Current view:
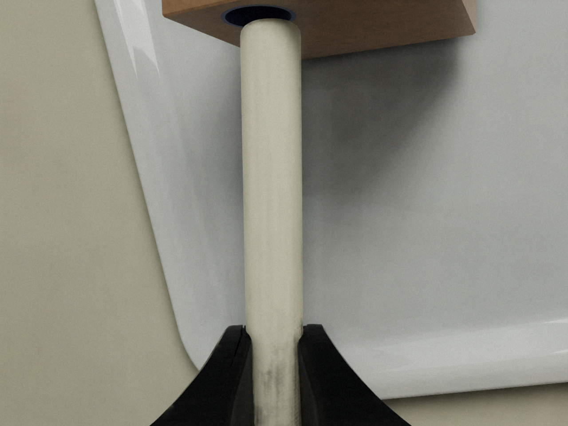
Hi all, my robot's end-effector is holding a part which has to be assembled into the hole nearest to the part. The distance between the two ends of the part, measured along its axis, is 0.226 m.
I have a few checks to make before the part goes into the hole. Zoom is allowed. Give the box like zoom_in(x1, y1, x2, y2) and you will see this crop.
zoom_in(90, 0, 420, 330)
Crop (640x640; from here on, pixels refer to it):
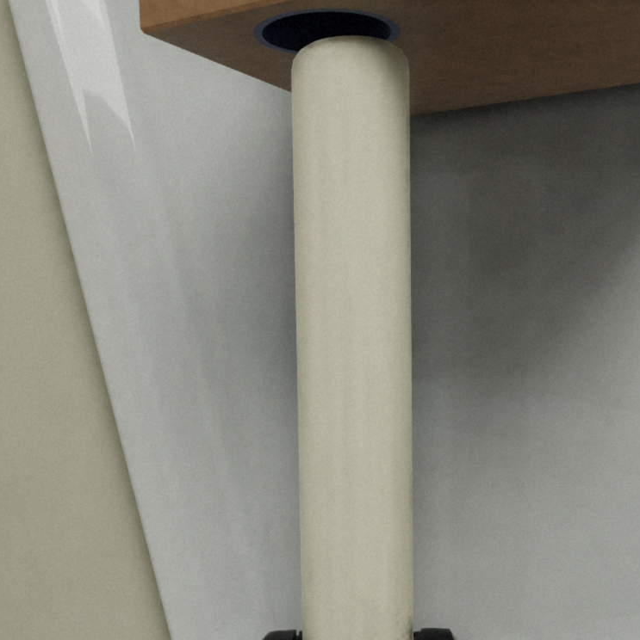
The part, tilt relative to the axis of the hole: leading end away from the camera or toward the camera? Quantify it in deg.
0 deg
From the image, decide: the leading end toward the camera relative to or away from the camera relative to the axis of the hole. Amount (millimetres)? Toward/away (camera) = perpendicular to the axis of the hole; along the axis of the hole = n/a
toward, 3.5 mm
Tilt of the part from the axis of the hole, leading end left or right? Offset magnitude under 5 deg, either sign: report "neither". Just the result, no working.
neither
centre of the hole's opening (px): [326, 33]
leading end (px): [349, 47]
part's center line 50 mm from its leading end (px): [355, 456]
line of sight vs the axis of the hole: 72 deg
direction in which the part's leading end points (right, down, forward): [-0.01, -1.00, -0.09]
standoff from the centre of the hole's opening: 2.7 mm
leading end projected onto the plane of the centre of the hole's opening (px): [349, 24]
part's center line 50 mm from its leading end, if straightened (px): [358, 456]
